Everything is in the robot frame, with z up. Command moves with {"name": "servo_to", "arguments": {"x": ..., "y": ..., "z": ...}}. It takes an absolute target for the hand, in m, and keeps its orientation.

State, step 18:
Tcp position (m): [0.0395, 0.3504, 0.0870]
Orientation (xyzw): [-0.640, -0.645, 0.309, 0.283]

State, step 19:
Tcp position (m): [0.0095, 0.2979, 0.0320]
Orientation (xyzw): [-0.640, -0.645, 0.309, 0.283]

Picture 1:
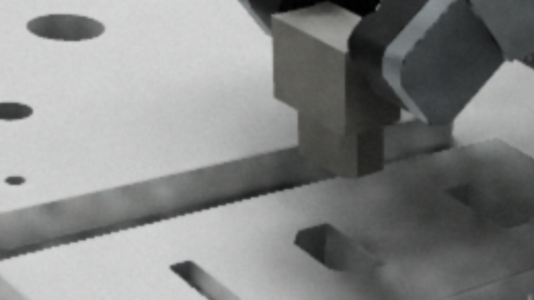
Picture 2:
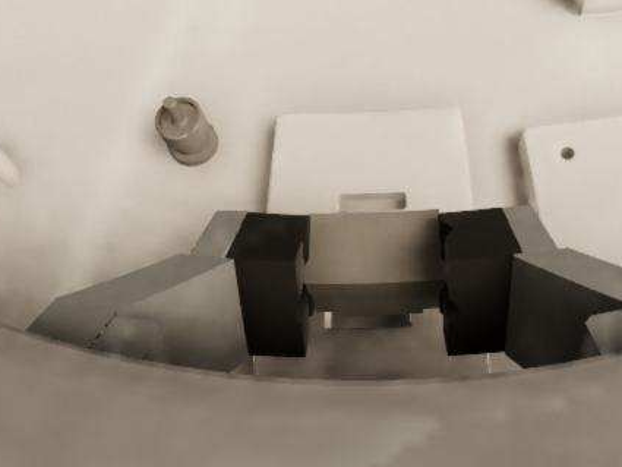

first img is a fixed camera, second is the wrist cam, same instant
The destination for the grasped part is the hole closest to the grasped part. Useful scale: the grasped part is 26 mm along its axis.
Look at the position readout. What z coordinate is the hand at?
0.0320 m
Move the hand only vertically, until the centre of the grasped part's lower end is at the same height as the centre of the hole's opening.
{"name": "servo_to", "arguments": {"x": 0.0095, "y": 0.2979, "z": 0.0151}}
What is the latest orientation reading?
[-0.640, -0.645, 0.309, 0.283]
